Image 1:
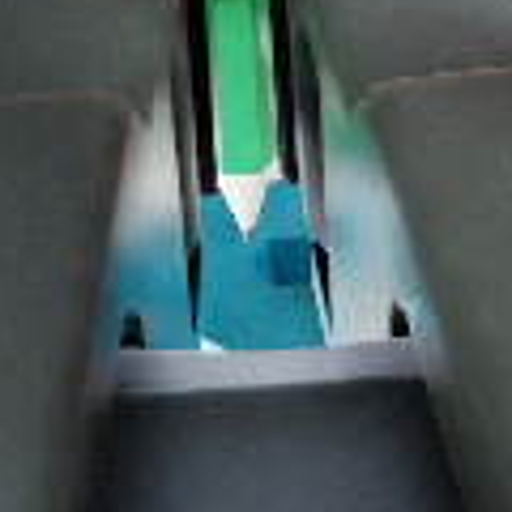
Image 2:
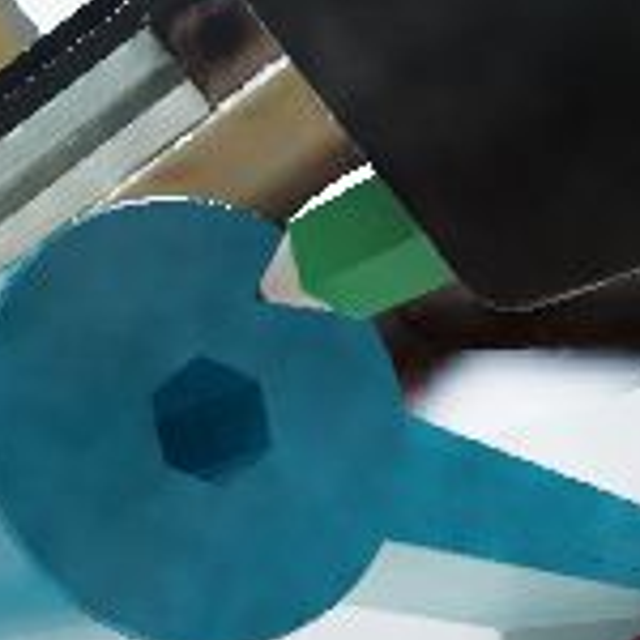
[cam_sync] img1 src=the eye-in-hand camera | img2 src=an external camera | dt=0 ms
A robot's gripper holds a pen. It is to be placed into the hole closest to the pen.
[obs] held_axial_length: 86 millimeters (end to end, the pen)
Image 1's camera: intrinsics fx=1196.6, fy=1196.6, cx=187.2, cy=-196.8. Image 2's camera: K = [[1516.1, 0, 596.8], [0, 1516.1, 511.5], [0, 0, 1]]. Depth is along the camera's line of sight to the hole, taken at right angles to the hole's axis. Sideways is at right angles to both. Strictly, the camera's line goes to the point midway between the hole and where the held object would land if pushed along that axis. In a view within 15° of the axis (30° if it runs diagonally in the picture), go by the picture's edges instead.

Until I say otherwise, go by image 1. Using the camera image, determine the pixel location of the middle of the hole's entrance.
(288, 260)
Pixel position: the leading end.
(248, 242)
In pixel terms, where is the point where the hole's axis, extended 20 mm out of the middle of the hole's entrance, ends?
(279, 112)
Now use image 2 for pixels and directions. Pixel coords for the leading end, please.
(255, 297)
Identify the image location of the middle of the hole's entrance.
(213, 421)
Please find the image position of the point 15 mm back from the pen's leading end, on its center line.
(379, 236)
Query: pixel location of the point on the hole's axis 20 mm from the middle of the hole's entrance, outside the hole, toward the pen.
(369, 362)
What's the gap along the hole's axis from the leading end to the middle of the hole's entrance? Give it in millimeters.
7.1 mm
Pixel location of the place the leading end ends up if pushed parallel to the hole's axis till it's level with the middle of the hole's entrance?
(206, 321)
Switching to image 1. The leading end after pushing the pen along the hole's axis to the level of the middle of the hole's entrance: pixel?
(252, 294)
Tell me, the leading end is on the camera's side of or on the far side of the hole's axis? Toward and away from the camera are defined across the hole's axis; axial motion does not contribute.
Camera's side
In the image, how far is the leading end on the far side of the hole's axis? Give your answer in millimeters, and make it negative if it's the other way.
-5.1
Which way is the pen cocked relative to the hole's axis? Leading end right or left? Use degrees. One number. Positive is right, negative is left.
0
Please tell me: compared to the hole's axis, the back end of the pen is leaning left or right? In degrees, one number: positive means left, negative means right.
0
